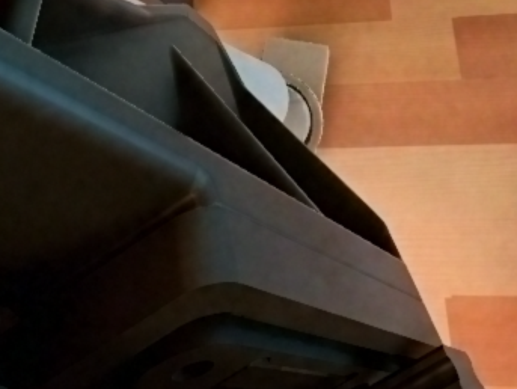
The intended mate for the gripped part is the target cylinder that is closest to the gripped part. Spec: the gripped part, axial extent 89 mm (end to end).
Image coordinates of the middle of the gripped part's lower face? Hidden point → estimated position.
(253, 101)
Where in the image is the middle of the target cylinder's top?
(268, 121)
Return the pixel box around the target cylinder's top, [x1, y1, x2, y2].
[230, 81, 306, 163]
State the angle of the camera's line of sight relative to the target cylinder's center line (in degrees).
8
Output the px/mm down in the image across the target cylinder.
2.8
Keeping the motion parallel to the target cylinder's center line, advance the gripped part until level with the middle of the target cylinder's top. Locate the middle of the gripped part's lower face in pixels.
(255, 101)
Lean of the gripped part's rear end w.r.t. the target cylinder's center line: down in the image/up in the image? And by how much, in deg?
Hard to tell from this view: somewhere between 24° up and 9° down. A closer look or another angle would help.
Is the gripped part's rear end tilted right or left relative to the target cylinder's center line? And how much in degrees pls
Unclear from this view: probably between 45° left and 11° left. A closer look or another angle would help.
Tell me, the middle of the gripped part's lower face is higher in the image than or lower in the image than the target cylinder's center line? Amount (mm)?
6.9 mm higher
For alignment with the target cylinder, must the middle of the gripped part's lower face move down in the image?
Yes
